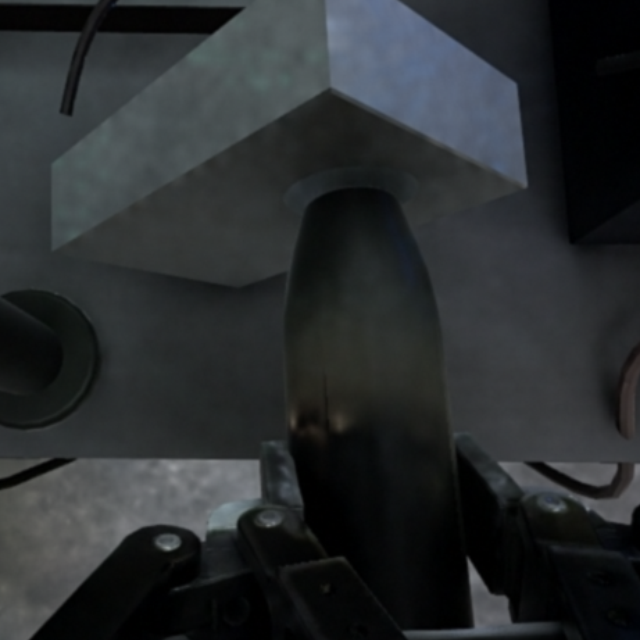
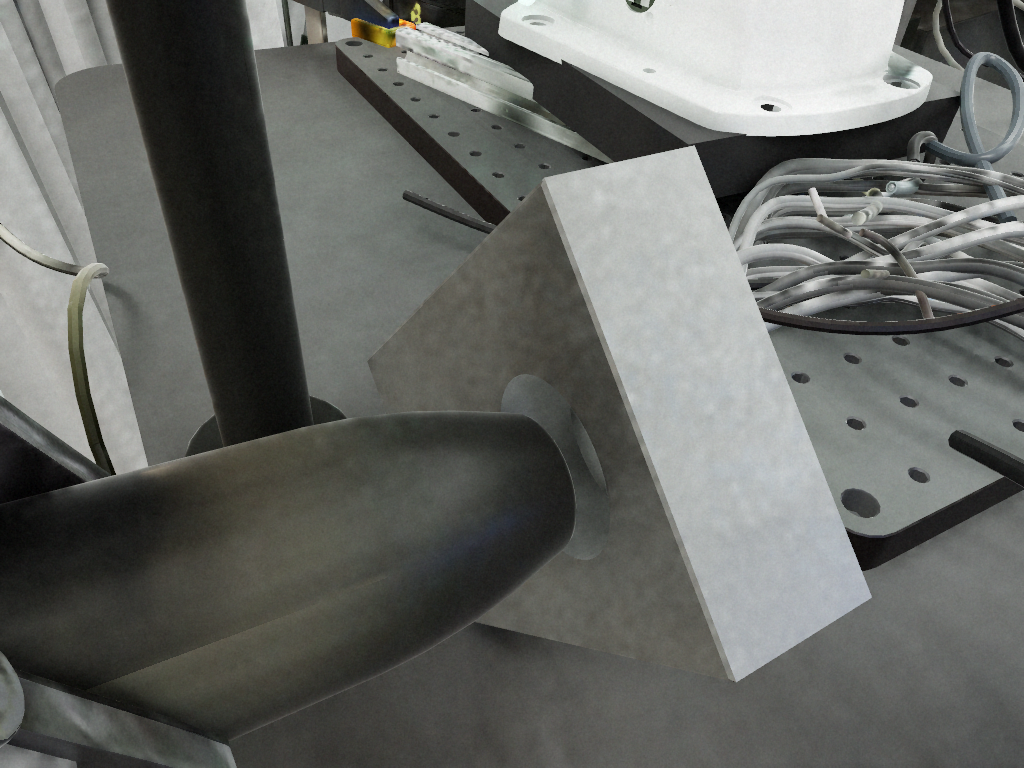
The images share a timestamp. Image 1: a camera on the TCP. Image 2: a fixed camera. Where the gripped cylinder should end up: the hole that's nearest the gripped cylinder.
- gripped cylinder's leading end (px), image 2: (539,480)

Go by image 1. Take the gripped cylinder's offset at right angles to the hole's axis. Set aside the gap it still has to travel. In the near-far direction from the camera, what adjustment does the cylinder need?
Move it nearer the camera.

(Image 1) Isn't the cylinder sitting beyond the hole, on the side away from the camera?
Yes
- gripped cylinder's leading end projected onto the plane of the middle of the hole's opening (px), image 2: (550,476)
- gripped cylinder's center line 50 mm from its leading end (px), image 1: (365,396)

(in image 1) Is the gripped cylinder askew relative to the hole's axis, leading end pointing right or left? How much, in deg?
left, 1°

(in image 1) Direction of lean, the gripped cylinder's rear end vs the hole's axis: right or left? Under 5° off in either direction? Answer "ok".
ok
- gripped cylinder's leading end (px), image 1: (350,206)
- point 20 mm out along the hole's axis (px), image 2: (448,508)

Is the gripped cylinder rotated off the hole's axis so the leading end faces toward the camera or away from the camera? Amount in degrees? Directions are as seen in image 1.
away, 5°
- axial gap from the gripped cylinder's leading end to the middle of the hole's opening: 2 mm
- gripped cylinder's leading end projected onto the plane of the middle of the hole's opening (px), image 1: (350,198)
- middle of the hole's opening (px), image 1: (350,195)
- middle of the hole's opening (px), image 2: (550,467)
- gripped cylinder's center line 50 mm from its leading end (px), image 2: (250,579)
